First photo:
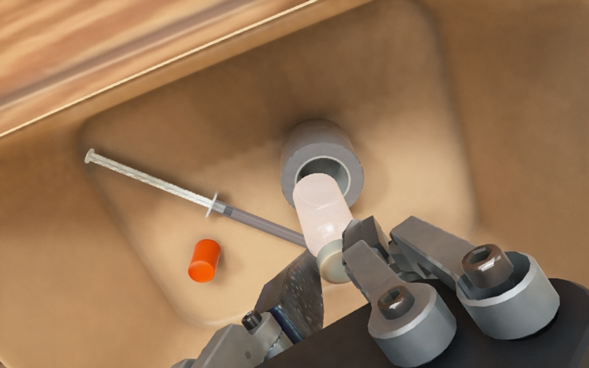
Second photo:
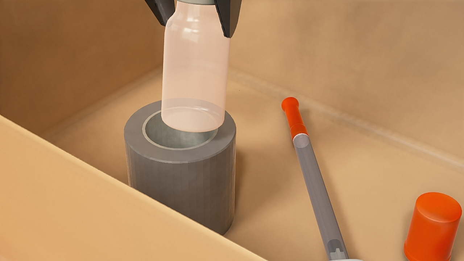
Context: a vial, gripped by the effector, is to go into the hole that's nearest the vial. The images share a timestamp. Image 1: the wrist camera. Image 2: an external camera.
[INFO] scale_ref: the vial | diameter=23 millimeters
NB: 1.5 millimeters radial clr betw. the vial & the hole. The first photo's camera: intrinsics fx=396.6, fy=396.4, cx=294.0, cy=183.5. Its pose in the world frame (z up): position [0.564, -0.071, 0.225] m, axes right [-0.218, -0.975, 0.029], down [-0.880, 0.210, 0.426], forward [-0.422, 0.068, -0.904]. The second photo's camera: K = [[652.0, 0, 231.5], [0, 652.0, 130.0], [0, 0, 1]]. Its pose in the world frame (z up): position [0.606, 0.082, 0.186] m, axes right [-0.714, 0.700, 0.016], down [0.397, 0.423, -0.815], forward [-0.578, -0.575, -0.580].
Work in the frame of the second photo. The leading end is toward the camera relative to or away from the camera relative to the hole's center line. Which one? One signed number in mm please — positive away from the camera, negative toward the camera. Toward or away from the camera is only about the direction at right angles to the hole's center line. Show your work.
The second photo: leading end at (192, 121), hole at (180, 127)
The first photo: leading end at (314, 191), hole at (322, 182)
Let g be the gap along the axis, d the offset away from the second photo's camera, and s the offset to the right in the second photo
s ≈ 4.6 mm
In the second photo it looks 2.0 mm out along the axis: 0.82 g + 0.58 d - 0.01 s = 2.0
In the first photo it looks -4.7 mm across the axis (right is positive): 0.76 d - 0.65 s = -4.7
Solving: g = 4.1 mm, d = -2.3 mm
So: -2.3
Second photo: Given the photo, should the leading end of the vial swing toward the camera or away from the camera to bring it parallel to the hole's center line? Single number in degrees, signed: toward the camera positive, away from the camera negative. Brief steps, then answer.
Leading end at (192, 121)
30 mm back along its center line: (197, 42)
If it were straight, that would be at (190, 49)
The difference has a component of 8.7 px away from the camera
At about 1.37 px/mm, that's 8.7 / 1.37 = 6.4 mm
Its tail end leans asin(6.4 / 30) = 12° that way, so its leading end points toward the camera
So: -12
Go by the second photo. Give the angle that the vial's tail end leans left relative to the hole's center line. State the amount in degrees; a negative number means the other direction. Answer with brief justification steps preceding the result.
Leading end at (192, 121)
30 mm back along its center line: (197, 42)
If it were straight, that would be at (190, 49)
The difference has a component of 7.0 px right
At about 2.9 px/mm, that's 7.0 / 2.9 = 2.4 mm
Its tail end leans asin(2.4 / 30) = 5° that way, so its leading end points left
So: -5
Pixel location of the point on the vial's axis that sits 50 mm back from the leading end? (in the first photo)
(342, 264)
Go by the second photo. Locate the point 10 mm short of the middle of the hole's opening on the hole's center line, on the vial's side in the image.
(179, 104)
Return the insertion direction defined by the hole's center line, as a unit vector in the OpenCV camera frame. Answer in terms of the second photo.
[-0.02, 0.81, 0.58]
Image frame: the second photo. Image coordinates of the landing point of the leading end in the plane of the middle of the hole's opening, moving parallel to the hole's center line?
(192, 130)
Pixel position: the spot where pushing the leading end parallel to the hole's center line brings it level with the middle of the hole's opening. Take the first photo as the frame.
(314, 187)
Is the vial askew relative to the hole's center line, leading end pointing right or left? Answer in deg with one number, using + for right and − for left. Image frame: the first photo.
-7
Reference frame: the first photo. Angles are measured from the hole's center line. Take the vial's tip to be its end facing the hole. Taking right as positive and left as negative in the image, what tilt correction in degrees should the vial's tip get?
7°
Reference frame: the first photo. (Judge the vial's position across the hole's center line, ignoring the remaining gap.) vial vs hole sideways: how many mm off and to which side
4.6 mm, left
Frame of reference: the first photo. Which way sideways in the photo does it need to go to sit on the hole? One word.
right
